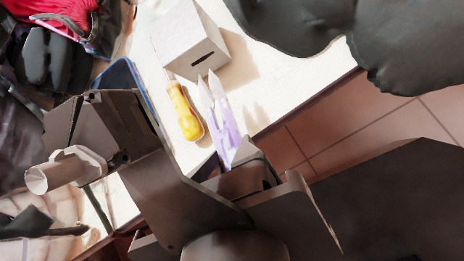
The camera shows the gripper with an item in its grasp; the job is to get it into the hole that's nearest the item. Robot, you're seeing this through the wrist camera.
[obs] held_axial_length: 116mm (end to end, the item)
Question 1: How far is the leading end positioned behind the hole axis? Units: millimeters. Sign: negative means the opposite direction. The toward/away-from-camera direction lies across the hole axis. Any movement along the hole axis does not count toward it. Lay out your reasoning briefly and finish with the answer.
Leading end at (203, 71), hole at (202, 59)
Gap along the axis ≈ 22.6 mm
Pushed straight in, it lands at (196, 52)
Its miss has a component of 8.6 px toward the viewer
Scale that way ≈ 0.55 px/mm
Offset = 8.6 / 0.55 = 15.6 mm
Final answer: -15.6
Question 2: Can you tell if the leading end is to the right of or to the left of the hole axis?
Left
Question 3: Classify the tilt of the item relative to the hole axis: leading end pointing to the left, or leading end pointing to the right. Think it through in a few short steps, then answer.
Leading end at (203, 71)
50 mm back along its center line: (219, 116)
If it were straight, that would be at (221, 116)
The difference has a component of 1.8 px to the left
At about 1.08 px/mm, that's 1.8 / 1.08 = 1.7 mm
Its tail end leans asin(1.7 / 50) = 2° that way, so its leading end points to the right
Final answer: Right
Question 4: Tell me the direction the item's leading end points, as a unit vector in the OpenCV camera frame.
[-0.32, -0.90, 0.28]
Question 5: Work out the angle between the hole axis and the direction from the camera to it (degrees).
58°
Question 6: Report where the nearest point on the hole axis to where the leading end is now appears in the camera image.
(209, 76)
